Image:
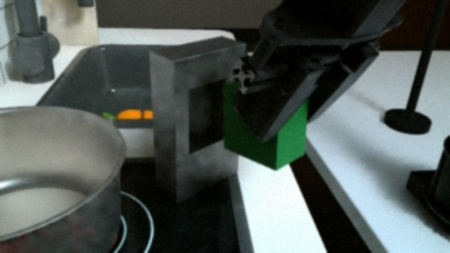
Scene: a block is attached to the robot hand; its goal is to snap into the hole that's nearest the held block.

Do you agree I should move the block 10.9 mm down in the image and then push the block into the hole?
Not yet. Tilt the block's rear end 5° down in the image and 2° away from the camera, pivoting on its leading end. Then make that move, and push it straight in.

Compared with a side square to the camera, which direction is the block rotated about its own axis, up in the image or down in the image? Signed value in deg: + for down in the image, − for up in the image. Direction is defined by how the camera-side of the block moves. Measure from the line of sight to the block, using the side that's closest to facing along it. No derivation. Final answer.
+28

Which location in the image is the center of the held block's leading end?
(239, 111)

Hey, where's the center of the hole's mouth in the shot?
(207, 116)

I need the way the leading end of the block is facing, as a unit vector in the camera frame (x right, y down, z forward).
[-0.71, -0.27, 0.65]

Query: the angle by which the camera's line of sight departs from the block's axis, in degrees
51°

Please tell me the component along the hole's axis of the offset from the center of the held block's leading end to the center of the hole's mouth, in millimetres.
19.6 mm
